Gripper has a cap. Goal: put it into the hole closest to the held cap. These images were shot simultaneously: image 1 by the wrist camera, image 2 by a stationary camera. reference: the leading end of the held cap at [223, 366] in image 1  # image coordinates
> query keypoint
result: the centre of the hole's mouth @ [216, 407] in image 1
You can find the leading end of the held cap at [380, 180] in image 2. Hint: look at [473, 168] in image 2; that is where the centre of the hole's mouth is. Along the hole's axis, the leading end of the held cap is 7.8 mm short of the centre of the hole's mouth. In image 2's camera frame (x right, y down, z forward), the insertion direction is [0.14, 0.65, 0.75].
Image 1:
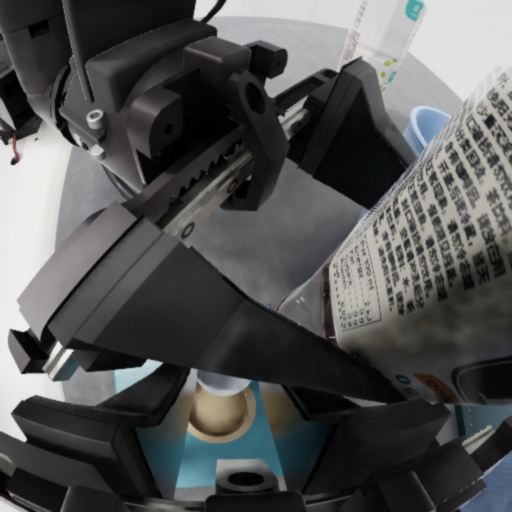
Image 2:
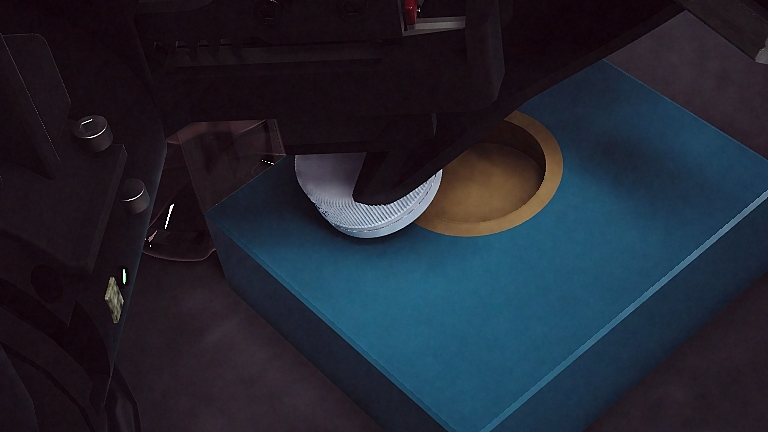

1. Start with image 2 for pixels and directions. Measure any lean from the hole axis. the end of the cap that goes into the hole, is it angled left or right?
right

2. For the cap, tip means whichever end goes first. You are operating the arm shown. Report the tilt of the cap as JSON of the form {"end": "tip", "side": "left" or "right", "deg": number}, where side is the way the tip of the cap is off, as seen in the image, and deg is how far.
{"end": "tip", "side": "right", "deg": 15}

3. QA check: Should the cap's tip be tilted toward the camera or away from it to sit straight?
The tip should be tilted 7° toward the camera.

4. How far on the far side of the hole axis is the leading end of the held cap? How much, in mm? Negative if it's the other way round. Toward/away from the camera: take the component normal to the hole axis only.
-6
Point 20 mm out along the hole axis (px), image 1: [214, 414]
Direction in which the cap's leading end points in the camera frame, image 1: [-0.12, 0.64, 0.76]
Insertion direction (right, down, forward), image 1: [-0.11, 0.40, 0.91]
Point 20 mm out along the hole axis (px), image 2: [465, 107]
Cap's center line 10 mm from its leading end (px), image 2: [363, 157]
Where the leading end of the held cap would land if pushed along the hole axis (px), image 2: [385, 203]
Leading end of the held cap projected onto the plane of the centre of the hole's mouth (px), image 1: [224, 366]
